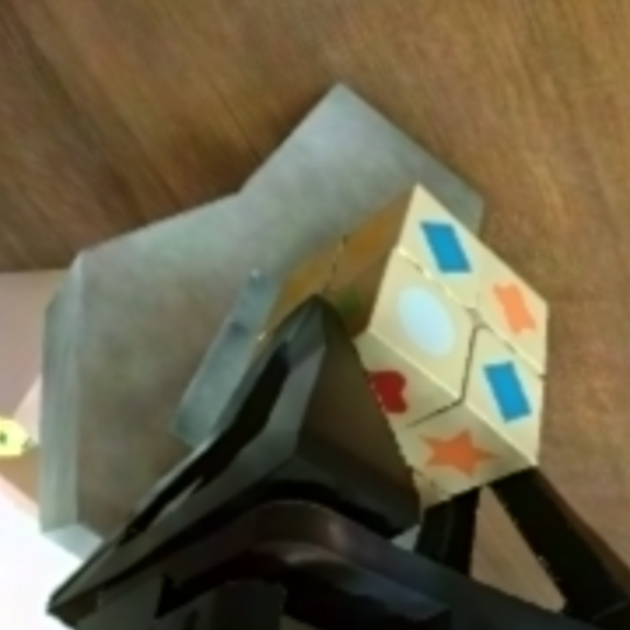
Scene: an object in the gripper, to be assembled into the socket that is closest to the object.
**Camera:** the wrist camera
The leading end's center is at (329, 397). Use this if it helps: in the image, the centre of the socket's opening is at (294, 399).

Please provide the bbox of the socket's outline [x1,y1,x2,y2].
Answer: [164, 268, 401, 533]

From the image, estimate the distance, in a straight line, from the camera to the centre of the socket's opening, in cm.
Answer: 20.5 cm

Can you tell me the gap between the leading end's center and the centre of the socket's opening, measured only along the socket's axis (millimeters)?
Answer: 8.4 mm

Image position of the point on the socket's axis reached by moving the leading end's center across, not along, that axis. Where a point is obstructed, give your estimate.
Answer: (309, 391)

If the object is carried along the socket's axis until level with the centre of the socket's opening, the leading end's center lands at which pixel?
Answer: (313, 404)

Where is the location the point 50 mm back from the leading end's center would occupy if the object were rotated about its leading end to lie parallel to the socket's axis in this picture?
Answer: (452, 339)

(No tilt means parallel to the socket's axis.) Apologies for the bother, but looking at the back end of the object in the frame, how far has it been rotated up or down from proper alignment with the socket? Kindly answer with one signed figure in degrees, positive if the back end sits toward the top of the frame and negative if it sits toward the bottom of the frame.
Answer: +2°

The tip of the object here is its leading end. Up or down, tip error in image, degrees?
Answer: Down 2°

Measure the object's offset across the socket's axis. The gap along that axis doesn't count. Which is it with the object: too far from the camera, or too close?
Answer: Too far from the camera, 4.6 mm.

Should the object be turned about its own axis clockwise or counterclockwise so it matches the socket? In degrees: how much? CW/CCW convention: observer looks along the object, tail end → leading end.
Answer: Counterclockwise, 1°

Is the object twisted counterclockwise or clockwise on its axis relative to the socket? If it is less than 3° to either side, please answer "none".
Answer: none

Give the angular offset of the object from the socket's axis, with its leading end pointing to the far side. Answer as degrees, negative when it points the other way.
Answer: -13

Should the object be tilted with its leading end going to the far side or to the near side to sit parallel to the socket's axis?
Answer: Far side
